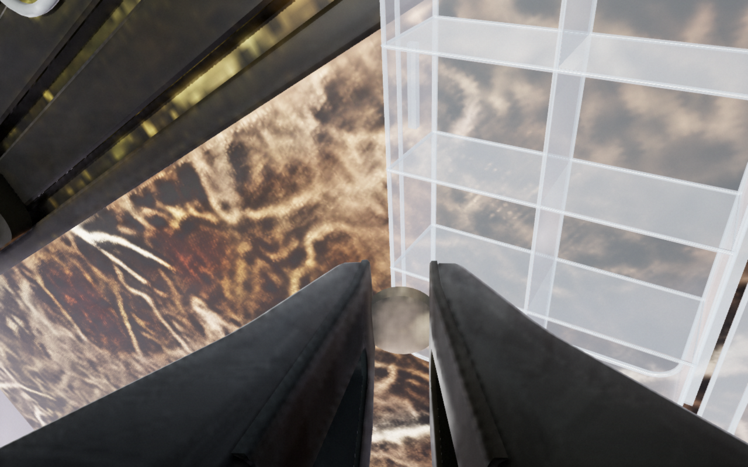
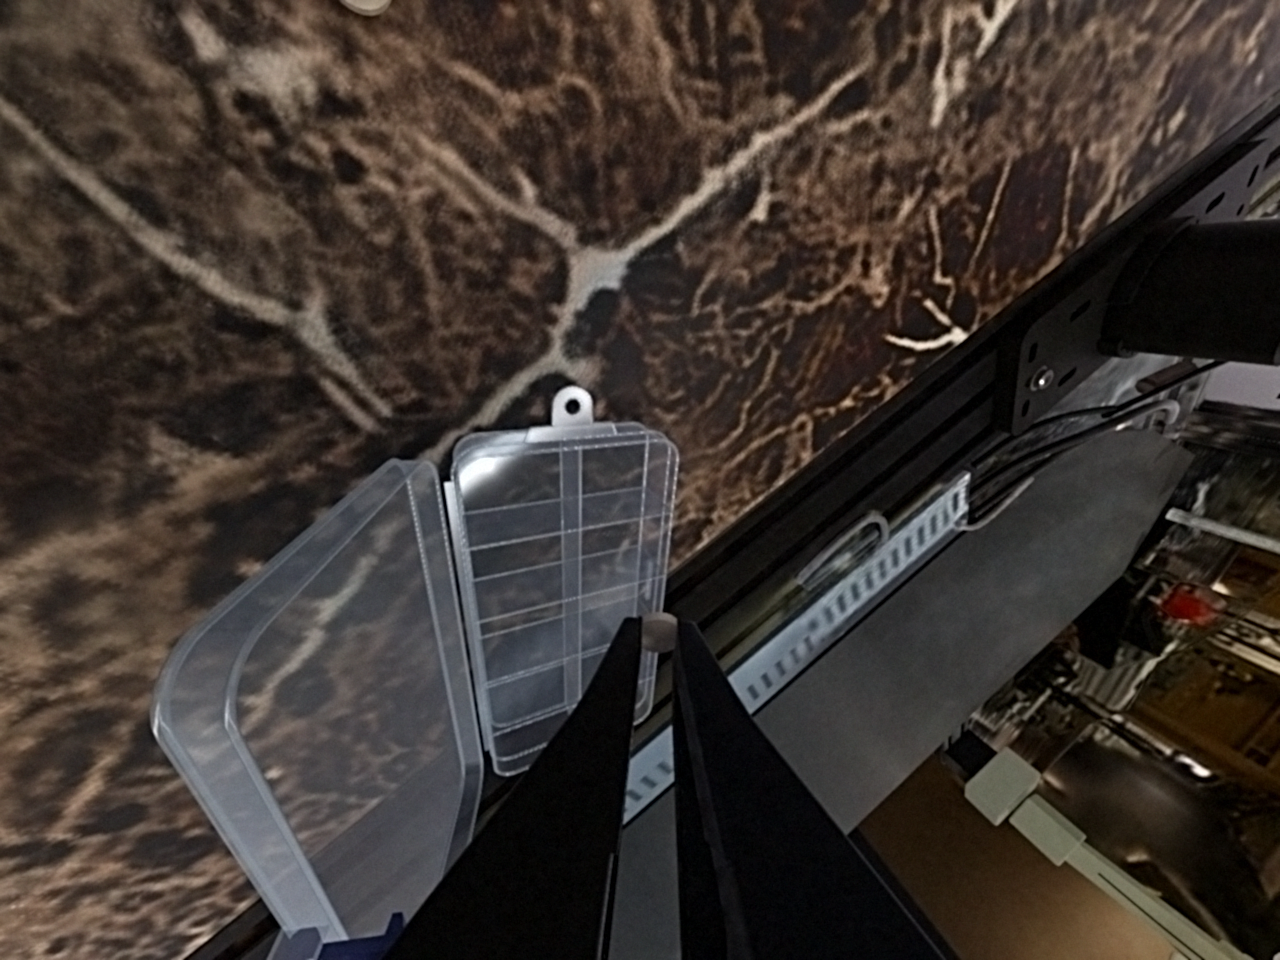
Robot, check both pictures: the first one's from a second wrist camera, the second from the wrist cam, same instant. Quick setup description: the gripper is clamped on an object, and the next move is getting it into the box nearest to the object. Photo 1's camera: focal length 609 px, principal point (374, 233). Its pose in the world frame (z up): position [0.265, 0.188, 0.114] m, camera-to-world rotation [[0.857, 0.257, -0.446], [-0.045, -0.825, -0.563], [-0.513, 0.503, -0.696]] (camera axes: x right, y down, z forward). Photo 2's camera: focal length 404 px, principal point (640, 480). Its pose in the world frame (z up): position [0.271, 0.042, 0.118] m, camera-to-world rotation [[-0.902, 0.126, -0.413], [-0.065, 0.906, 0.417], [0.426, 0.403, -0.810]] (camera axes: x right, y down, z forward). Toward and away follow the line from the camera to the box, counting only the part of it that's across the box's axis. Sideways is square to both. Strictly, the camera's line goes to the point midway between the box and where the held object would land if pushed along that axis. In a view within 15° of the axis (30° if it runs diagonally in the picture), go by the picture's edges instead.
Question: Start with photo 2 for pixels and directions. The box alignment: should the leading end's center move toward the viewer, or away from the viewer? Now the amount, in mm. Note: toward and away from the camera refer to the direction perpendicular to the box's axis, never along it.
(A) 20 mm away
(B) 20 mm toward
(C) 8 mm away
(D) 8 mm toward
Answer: A

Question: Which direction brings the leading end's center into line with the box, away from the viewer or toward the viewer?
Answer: away

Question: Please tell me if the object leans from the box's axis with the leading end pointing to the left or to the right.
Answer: right
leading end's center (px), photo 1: (401, 311)
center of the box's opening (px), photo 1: (461, 126)
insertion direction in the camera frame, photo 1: [0.51, -0.50, 0.70]
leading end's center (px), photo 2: (658, 625)
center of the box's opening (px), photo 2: (623, 614)
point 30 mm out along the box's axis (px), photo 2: (664, 685)
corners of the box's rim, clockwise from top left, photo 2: (581, 597), (664, 576), (658, 628), (580, 652)
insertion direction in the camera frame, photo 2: [-0.43, -0.40, 0.81]
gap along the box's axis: 27 mm
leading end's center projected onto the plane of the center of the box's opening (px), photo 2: (618, 566)
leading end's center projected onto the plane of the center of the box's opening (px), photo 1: (469, 228)

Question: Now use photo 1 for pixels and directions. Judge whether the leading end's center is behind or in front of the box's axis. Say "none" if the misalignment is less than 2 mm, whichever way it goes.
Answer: behind
